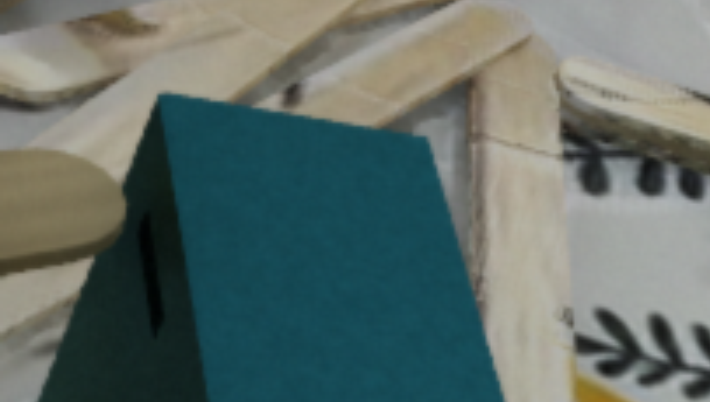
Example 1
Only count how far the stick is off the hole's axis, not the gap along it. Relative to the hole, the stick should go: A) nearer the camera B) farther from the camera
A
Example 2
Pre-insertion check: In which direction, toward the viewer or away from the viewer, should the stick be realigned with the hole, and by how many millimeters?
Toward the viewer, 5.5 mm
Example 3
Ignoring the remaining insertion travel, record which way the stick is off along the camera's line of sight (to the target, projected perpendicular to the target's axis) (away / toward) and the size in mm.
Away, 5.5 mm
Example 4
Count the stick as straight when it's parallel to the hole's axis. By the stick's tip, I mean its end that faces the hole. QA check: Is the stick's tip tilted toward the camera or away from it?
The tip is tilted 9° away from the camera.
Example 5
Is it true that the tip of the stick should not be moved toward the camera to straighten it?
No
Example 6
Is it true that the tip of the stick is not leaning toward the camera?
Yes
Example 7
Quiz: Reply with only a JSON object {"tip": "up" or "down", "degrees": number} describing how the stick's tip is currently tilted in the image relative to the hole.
{"tip": "up", "degrees": 18}
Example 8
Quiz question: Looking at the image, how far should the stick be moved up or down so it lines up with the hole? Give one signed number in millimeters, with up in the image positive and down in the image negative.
-5.6 mm
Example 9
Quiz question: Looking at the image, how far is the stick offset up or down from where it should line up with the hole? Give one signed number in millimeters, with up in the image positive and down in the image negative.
+5.6 mm
